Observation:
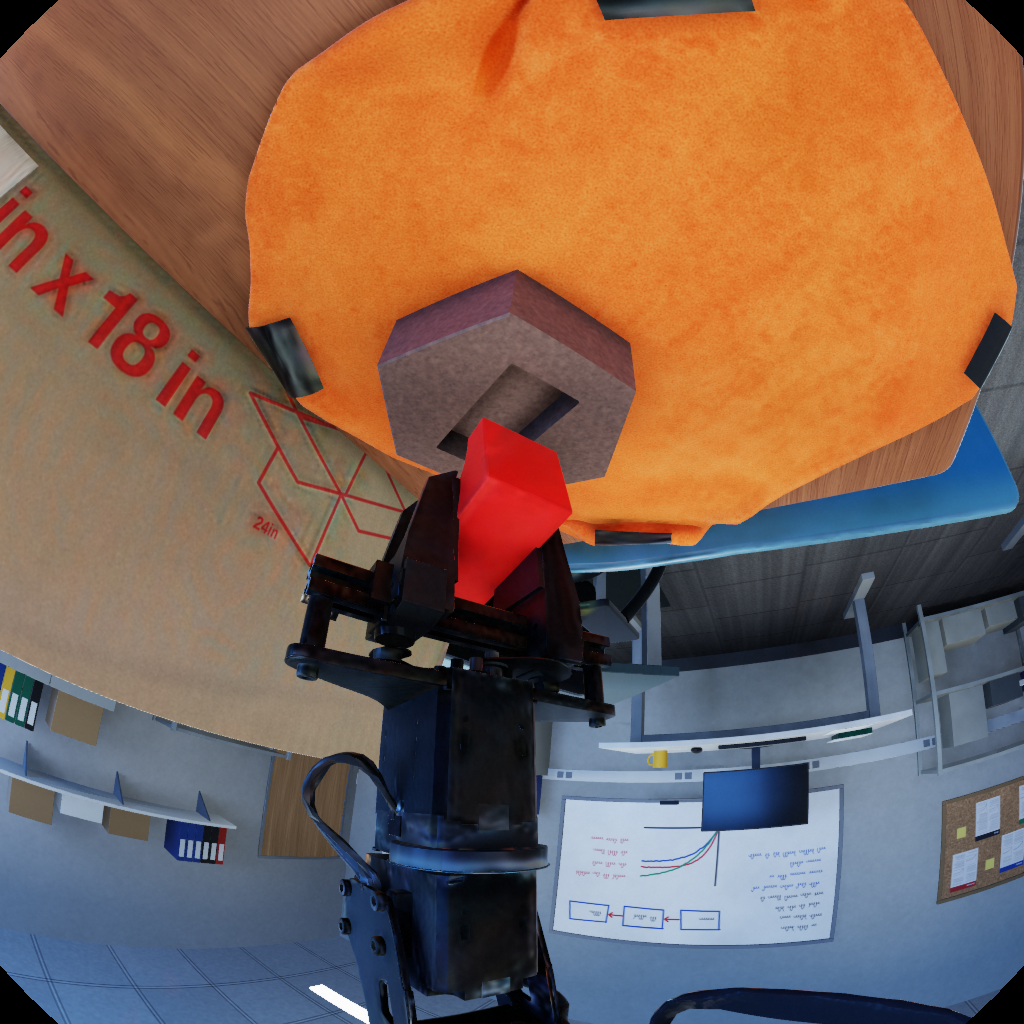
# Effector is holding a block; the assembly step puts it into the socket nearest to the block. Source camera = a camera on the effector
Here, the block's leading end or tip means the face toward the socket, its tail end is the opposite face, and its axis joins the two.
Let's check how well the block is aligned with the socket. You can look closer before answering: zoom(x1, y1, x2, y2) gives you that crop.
zoom(280, 250, 650, 620)
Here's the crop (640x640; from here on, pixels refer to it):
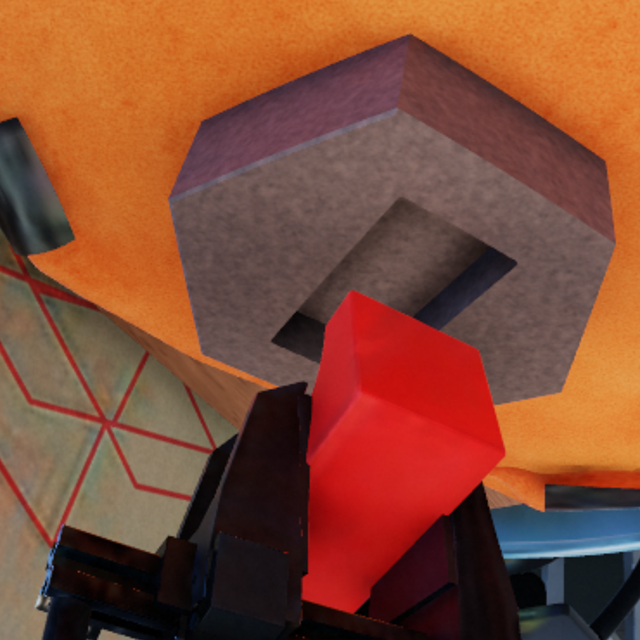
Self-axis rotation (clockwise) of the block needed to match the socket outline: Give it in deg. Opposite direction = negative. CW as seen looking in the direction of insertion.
1
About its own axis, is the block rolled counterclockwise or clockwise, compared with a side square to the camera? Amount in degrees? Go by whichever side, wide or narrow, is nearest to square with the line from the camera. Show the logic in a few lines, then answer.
Across its leading end, its midline runs from [277, 395] to [399, 445]
Square to the camera, that would run from [269, 425] to [411, 417]
So it's rolled about 32° clockwise
=> clockwise, 32°
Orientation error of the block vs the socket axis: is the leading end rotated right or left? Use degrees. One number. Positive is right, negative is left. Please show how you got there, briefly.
Leading end at [340, 421]
20 mm back along its center line: [344, 492]
If it were straight, that would be at [326, 508]
The difference has a component of 15.5 px right
At about 5.28 px/mm, that's 15.5 / 5.28 = 2.9 mm
Its tail end leans asin(2.9 / 20) = 8° that way, so its leading end points left
=> -8
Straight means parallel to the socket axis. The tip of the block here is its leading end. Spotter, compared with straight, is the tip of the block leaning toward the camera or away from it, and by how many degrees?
Away from the camera, 16°
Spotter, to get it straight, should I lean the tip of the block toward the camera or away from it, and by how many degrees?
Toward the camera, 16°
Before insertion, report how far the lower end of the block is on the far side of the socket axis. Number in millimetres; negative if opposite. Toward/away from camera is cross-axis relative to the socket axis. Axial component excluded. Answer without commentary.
2.1
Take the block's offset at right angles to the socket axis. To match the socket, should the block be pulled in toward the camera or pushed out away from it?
Pulled in
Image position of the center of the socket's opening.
[384, 304]
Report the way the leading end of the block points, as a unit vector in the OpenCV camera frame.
[-0.09, -0.70, 0.71]
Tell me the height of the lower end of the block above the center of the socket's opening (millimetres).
31.1 mm
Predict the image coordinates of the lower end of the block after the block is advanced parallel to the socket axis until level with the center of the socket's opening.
[358, 306]
